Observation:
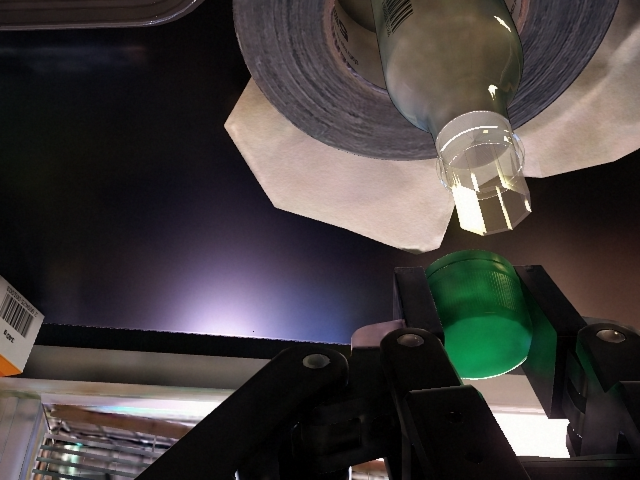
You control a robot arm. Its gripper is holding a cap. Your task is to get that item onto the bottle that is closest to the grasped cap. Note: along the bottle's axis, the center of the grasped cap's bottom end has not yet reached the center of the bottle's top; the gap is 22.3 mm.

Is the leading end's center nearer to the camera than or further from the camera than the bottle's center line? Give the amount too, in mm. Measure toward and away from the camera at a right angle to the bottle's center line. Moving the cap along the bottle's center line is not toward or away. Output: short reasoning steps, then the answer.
Leading end at x=466, y=285, bottle at x=494, y=210
Gap along the axis ≈ 22.3 mm
Pushed straight on, it lands at x=452, y=222
Its miss has a component of 0.5 px further from the camera
Scale that way ≈ 2.35 px/mm
Offset = 0.5 / 2.35 = 0.2 mm
Answer: 0.2 mm further
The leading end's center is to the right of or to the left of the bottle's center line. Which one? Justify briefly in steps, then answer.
Leading end at x=466, y=285, bottle at x=494, y=210
Gap along the axis ≈ 22.3 mm
Pushed straight on, it lands at x=452, y=222
Its miss has a component of 43.4 px to the left
Scale that way ≈ 3.69 px/mm
Offset = 43.4 / 3.69 = 11.8 mm
Answer: Left
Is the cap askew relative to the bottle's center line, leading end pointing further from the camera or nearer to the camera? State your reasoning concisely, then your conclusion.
If it were straight, the cap would be seen about 55° from end-on
It's seen about 46° from end-on
Its back end leans 55 - 46 = 9° nearer to the camera, so its leading end points further from the camera
Answer: Further
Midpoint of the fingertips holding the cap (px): x=464, y=299
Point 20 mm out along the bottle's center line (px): x=510, y=267
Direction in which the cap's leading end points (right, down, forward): [0.02, -0.65, 0.76]
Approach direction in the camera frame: [-0.03, -0.76, 0.65]
